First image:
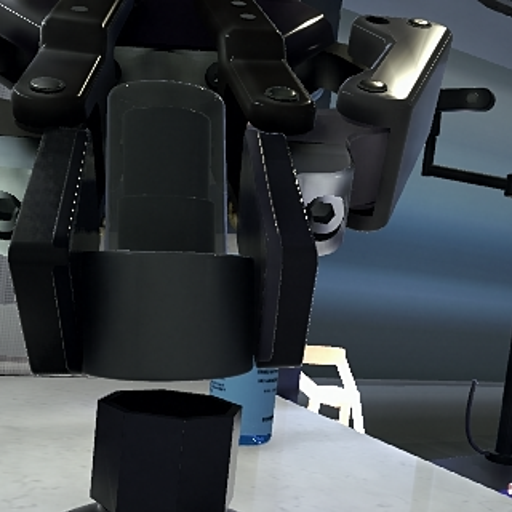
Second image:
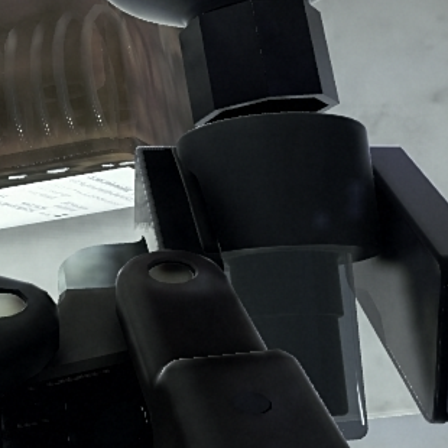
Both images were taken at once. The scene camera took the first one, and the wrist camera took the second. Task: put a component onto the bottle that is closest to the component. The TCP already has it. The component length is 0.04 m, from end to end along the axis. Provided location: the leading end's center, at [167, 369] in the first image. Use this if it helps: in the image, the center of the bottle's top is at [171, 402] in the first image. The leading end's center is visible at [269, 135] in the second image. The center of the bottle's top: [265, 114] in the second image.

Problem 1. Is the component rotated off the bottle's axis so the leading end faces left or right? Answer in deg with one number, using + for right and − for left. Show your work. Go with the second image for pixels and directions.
Leading end at [269, 135]
20 mm back along its center line: [285, 280]
If it were straight, that would be at [297, 280]
The difference has a component of 12.2 px left
At about 7.63 px/mm, that's 12.2 / 7.63 = 1.6 mm
Its tail end leans asin(1.6 / 20) = 5° that way, so its leading end points right
So: 5

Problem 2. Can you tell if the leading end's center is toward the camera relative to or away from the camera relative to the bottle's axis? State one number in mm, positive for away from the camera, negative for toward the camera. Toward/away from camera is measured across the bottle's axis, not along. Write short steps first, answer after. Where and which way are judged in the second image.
The second image: leading end at [269, 135], bottle at [265, 114]
The first image: leading end at [167, 369], bottle at [171, 402]
Let g be the gap along the axis, d the offset away from the second image's camera, and s the offset to the right in the second image
s ≈ 0.1 mm
In the second image it looks 3.0 mm out along the axis: 0.98 g + 0.21 d = 3.0
In the first image it looks 4.9 mm out along the axis: 0.98 g - 0.2 d + 0.05 s = 4.9
Solving: g = 4.1 mm, d = -4.6 mm
So: -4.6

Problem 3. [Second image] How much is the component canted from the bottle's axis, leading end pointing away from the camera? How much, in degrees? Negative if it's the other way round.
2
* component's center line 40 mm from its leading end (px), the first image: [167, 96]
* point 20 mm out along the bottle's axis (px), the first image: [184, 264]
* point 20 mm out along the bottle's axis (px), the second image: [291, 253]
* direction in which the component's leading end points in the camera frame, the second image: [-0.02, -0.94, 0.34]
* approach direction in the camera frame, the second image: [-0.11, -0.94, 0.32]
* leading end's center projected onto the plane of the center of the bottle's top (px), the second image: [264, 107]
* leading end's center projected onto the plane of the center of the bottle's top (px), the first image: [164, 396]
